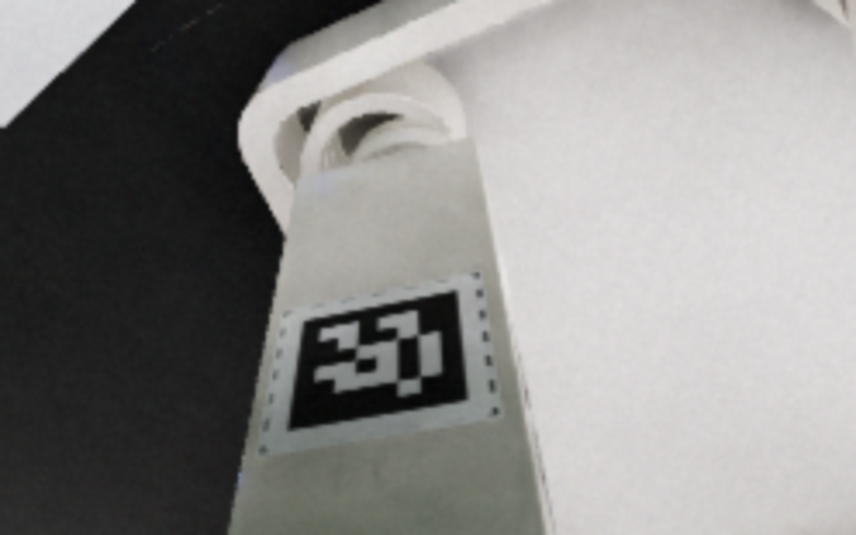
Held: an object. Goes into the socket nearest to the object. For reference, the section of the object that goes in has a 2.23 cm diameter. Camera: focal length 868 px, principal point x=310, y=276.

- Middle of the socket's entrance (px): x=381, y=170
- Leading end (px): x=404, y=164
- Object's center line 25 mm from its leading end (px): x=405, y=230
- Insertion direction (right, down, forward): [0.16, -0.51, 0.85]
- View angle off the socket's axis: 24 degrees
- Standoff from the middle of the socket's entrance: 1.4 mm
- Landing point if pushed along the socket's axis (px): x=404, y=161
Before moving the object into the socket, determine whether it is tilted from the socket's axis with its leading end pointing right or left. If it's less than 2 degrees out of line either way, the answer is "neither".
Left
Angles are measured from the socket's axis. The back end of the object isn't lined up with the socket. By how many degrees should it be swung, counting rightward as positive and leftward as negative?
-5°
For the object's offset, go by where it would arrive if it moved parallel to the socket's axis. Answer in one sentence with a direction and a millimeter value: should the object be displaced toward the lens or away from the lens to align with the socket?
It should be displaced 2.9 mm away from the lens.
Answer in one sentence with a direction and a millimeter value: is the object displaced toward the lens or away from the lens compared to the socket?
It is displaced 2.9 mm toward the lens.
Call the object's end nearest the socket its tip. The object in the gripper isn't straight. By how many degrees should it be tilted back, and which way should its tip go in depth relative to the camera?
3°, tip away from the camera
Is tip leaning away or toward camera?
toward
